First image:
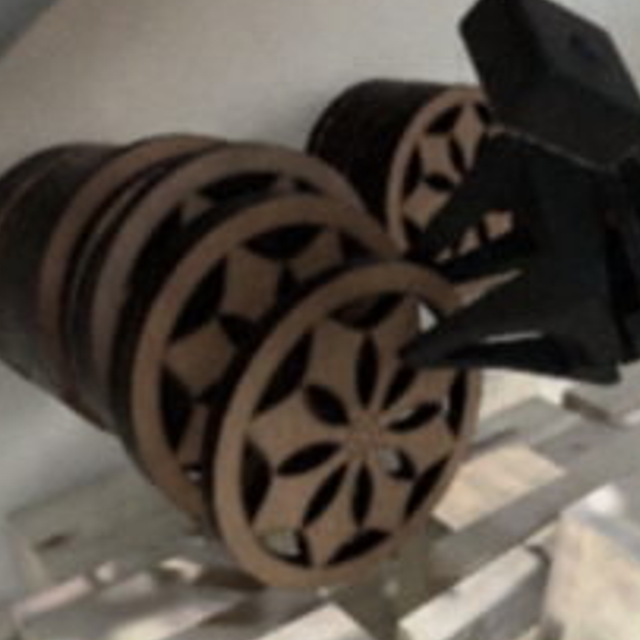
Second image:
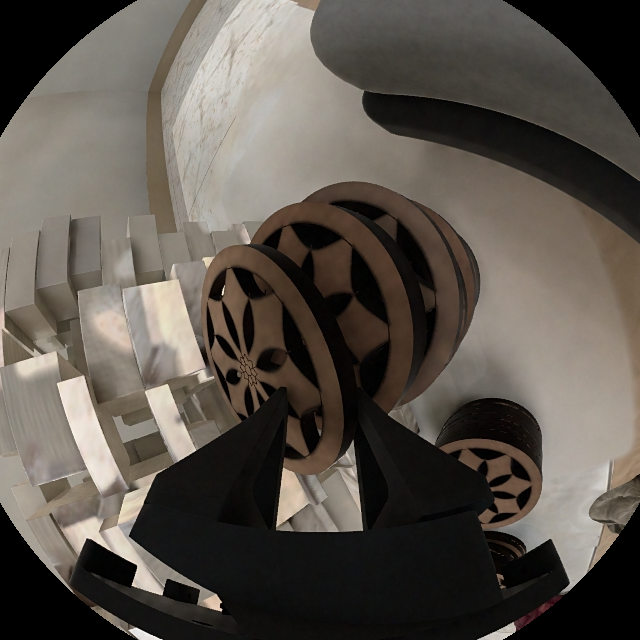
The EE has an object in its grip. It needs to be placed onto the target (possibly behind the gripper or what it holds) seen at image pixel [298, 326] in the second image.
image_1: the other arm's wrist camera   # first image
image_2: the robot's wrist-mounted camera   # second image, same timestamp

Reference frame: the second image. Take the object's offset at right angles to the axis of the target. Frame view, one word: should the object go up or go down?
up
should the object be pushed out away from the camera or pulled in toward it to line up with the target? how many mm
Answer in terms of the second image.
pulled in toward the camera, 20 mm
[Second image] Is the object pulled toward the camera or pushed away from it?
pushed
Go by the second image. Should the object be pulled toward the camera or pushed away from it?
pulled
